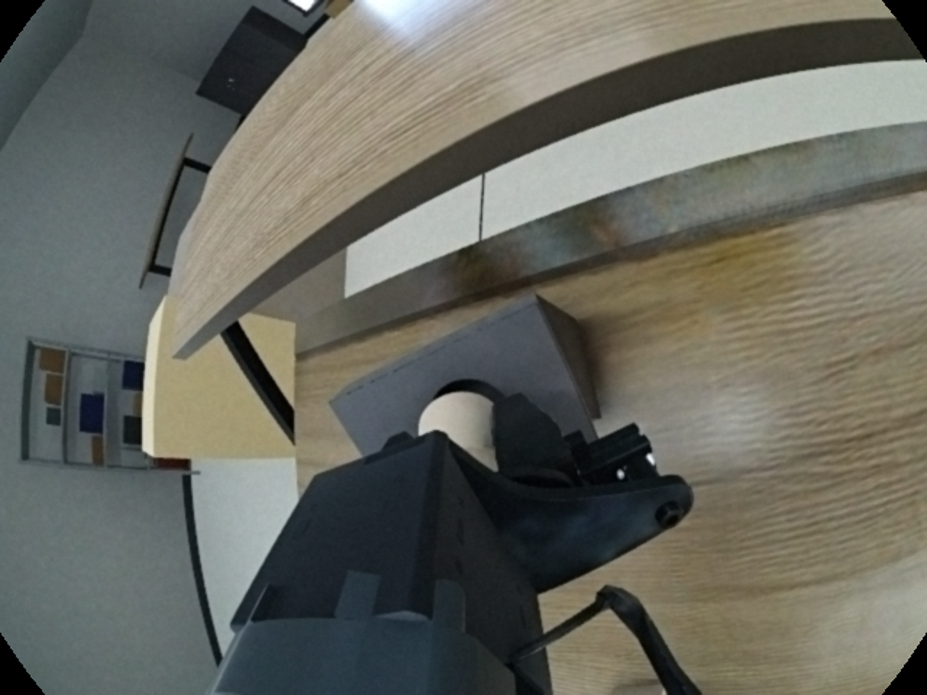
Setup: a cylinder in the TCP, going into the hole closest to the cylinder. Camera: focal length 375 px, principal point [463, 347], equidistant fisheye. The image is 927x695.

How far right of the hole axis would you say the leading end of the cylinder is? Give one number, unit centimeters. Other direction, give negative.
-0.2
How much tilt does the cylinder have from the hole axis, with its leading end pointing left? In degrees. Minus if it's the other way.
12
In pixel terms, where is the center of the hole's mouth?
[469, 417]
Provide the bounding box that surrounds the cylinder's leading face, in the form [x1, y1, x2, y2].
[419, 391, 501, 457]
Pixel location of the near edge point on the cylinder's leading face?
[471, 391]
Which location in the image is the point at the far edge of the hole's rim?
[459, 450]
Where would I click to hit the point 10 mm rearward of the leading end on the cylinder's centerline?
[461, 443]
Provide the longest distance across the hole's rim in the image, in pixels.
83 px
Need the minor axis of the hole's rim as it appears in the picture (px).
72 px
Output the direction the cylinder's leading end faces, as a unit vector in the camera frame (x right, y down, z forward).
[-0.05, -0.39, 0.92]
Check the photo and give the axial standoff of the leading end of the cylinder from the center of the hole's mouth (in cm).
1.2 cm
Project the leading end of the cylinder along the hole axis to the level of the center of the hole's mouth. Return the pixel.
[465, 412]
